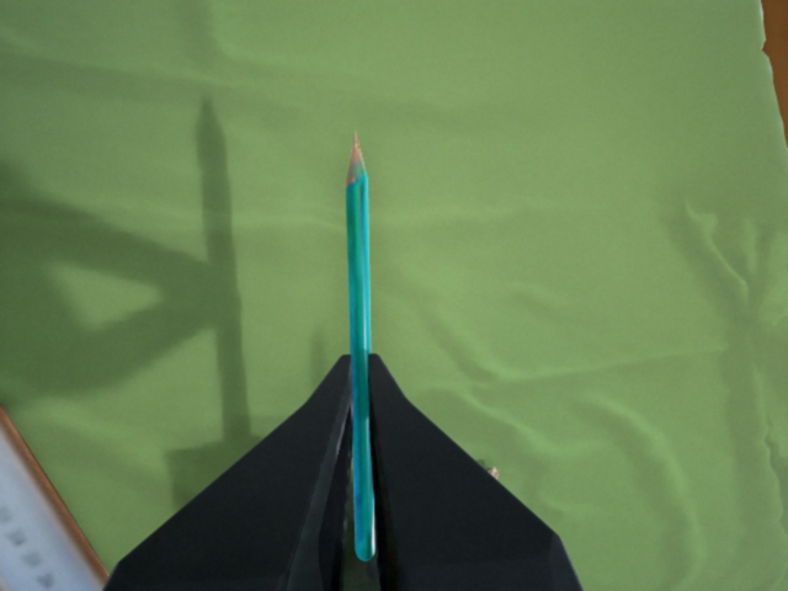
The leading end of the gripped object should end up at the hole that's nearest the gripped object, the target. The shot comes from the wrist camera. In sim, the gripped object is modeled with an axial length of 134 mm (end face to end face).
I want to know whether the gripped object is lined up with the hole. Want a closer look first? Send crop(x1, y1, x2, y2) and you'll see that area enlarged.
crop(300, 451, 440, 591)
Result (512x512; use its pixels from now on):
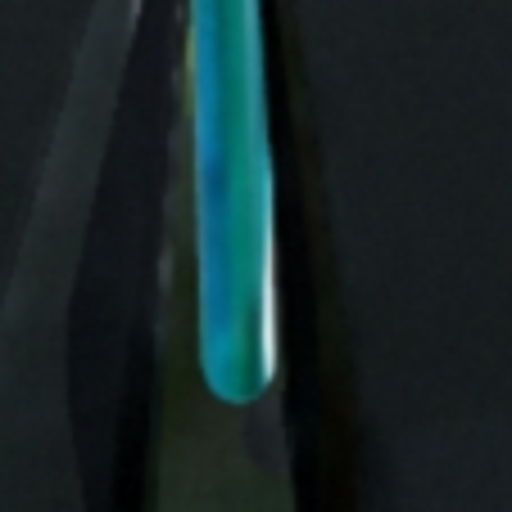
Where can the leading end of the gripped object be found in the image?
(238, 374)
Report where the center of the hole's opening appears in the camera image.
(284, 431)
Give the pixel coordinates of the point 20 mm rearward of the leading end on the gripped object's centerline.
(233, 169)
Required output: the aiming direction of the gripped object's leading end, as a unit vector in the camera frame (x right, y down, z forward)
[0.01, 0.99, 0.12]
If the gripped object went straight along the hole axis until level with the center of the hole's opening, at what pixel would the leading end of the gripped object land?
(242, 400)
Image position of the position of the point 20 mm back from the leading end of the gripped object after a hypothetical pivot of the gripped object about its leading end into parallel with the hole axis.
(207, 171)
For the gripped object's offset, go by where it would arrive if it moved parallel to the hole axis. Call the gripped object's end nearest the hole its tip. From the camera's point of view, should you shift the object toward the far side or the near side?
The near side
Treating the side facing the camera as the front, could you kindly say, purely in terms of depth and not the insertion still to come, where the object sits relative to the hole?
Behind it
